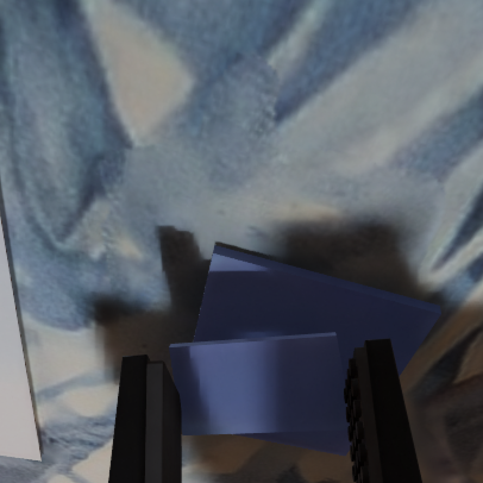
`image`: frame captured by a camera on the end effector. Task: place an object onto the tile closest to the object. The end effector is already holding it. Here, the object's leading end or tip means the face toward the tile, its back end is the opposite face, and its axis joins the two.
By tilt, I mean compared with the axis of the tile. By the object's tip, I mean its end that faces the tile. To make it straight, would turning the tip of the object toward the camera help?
Yes
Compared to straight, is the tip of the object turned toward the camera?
No
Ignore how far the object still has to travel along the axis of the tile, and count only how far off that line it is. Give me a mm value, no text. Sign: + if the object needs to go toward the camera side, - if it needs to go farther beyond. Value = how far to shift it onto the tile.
-22.6
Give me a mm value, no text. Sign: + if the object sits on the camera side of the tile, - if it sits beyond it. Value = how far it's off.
22.6
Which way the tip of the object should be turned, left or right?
It should be turned to the right.
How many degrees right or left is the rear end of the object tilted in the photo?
2° right.
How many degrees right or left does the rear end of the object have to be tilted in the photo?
2° left.
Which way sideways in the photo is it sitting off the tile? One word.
left
